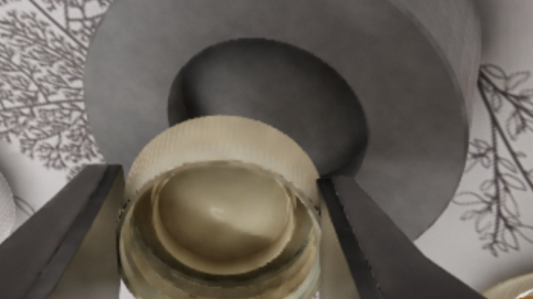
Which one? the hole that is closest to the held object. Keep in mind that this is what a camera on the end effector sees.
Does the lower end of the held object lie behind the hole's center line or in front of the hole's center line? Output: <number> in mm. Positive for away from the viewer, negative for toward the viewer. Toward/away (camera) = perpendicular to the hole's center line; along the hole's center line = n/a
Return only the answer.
+5.6

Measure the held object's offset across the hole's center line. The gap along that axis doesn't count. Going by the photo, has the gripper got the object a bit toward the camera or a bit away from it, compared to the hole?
A bit away from the camera, 5.6 mm.

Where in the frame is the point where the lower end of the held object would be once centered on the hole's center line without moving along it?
[243, 178]

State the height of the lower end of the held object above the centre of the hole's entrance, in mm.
13.7

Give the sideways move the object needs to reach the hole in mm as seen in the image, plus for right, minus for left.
+1.5 mm

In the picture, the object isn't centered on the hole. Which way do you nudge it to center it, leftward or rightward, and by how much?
Rightward, 1.5 mm

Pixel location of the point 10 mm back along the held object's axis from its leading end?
[221, 239]

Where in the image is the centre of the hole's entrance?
[264, 127]

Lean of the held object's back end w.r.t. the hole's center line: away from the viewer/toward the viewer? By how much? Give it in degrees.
11 deg toward

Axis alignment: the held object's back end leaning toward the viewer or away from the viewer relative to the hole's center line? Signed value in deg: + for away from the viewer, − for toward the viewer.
-11

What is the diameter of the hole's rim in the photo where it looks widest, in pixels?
206

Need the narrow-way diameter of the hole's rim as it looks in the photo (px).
162

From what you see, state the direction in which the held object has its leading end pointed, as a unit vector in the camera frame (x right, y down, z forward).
[0.07, -0.45, 0.89]

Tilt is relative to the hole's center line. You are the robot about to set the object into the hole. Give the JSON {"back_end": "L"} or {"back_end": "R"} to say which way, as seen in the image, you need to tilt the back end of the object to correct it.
{"back_end": "L"}

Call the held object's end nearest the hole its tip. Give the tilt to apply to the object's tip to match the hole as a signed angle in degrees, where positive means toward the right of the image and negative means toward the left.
+11°

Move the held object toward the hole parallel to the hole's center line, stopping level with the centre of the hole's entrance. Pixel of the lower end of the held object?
[245, 148]

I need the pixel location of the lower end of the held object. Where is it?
[223, 201]

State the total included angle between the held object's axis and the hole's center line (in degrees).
15
